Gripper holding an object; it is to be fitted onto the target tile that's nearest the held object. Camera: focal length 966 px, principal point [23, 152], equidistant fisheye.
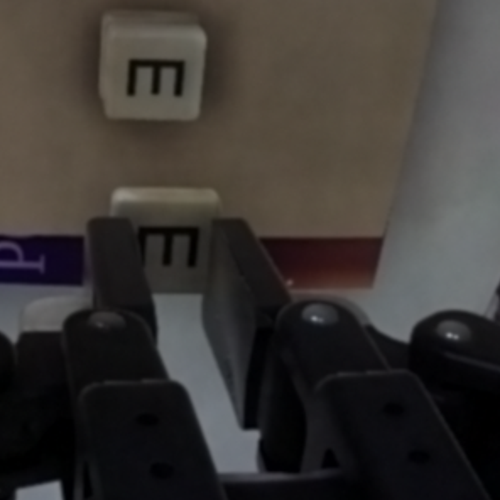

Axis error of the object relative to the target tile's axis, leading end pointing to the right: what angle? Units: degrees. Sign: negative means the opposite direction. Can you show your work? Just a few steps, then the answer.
Leading end at [161, 236]
10 mm back along its center line: [169, 259]
If it were straight, that would be at [166, 269]
The difference has a component of 4.4 px to the right
At about 5.74 px/mm, that's 4.4 / 5.74 = 0.8 mm
Its back end leans asin(0.8 / 10) = 5° that way, so its leading end points to the left
=> -5
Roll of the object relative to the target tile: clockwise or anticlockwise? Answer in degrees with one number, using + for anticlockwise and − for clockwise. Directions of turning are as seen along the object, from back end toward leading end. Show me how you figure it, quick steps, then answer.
Across its leading end, its midline runs from [109, 236] to [212, 237]
Matched to the target tile, that would run from [108, 237] to [212, 236]
So it's rolled about 1° clockwise
=> -1
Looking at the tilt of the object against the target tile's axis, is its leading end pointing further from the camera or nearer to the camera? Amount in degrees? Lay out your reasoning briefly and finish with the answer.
Leading end at [161, 236]
10 mm back along its center line: [169, 259]
If it were straight, that would be at [166, 269]
The difference has a component of 9.3 px nearer to the camera
At about 4.56 px/mm, that's 9.3 / 4.56 = 2.0 mm
Its back end leans asin(2.0 / 10) = 12° that way, so its leading end points further from the camera
=> Further, 12°
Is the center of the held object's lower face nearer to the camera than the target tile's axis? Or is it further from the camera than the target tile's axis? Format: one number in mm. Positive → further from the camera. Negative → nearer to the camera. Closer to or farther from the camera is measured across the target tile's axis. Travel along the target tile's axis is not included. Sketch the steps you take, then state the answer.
Leading end at [161, 236], target tile at [155, 78]
Gap along the axis ≈ 27.2 mm
Pushed straight on, it lands at [147, 161]
Its miss has a component of 80.0 px further from the camera
Scale that way ≈ 4.35 px/mm
Offset = 80.0 / 4.35 = 18.4 mm
=> 18.4
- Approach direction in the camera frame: [0.02, -0.50, 0.87]
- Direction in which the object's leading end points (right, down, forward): [-0.01, -0.30, 0.95]
